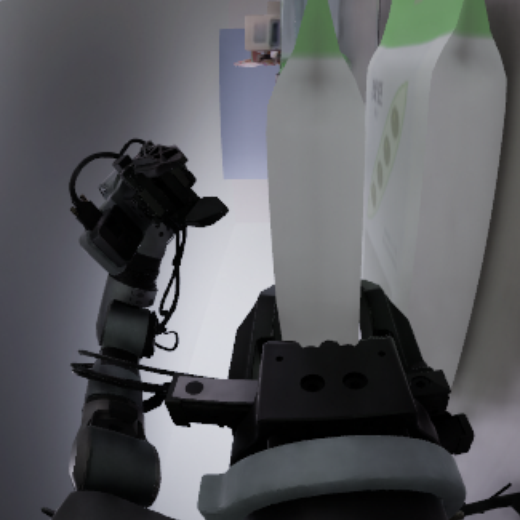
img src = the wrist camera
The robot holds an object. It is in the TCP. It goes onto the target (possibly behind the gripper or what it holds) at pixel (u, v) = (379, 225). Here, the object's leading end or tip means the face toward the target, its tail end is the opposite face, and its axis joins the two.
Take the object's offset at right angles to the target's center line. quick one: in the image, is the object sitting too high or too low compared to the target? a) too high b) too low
b
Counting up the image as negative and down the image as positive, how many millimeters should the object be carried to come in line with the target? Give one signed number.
-20 mm
